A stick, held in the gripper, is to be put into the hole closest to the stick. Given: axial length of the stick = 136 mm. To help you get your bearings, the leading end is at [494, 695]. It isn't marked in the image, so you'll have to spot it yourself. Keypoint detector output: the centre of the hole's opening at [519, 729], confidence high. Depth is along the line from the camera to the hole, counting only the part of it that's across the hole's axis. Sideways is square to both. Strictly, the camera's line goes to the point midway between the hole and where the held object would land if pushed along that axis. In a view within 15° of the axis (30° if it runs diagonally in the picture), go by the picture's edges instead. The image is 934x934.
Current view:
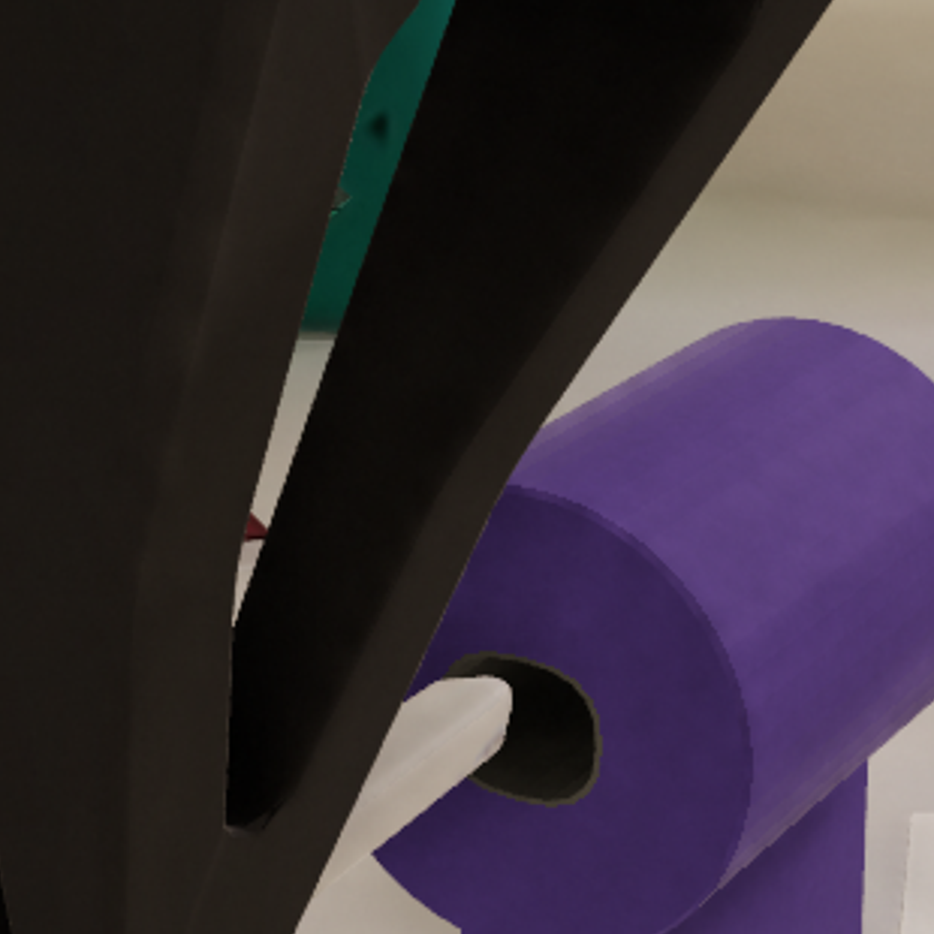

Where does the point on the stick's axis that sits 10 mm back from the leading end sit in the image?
[412, 755]

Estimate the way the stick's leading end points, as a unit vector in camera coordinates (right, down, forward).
[0.43, -0.35, 0.83]

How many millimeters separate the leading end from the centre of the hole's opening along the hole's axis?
9.7 mm

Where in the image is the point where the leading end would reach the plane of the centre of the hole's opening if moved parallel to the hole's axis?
[568, 645]

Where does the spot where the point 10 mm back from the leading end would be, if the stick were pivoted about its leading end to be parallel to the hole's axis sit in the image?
[413, 751]

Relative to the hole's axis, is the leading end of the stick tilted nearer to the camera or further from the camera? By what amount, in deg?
1° nearer

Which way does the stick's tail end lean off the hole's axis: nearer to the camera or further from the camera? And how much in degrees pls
1° further

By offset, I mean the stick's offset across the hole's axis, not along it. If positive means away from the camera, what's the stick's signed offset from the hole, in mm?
-6.9 mm
